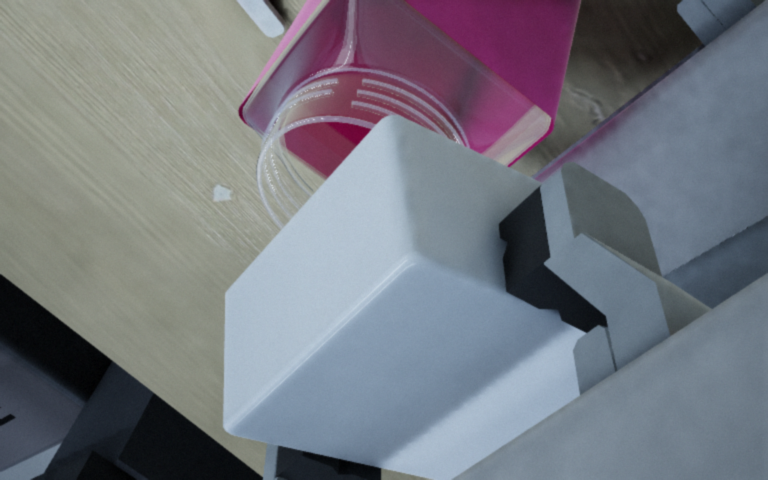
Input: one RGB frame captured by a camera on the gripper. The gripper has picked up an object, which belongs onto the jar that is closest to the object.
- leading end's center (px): [420, 258]
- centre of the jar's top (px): [352, 201]
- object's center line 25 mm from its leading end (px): [439, 371]
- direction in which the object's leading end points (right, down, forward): [-0.11, -0.76, 0.64]
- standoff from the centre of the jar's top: 15 mm
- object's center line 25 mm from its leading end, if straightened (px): [386, 360]
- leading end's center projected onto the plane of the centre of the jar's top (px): [437, 205]

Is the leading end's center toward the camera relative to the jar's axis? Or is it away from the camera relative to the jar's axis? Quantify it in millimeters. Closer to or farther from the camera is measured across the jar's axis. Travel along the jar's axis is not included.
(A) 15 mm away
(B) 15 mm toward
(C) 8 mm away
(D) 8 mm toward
D

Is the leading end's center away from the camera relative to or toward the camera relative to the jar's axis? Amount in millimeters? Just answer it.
toward, 8 mm

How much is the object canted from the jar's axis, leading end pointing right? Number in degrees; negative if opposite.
-21.9
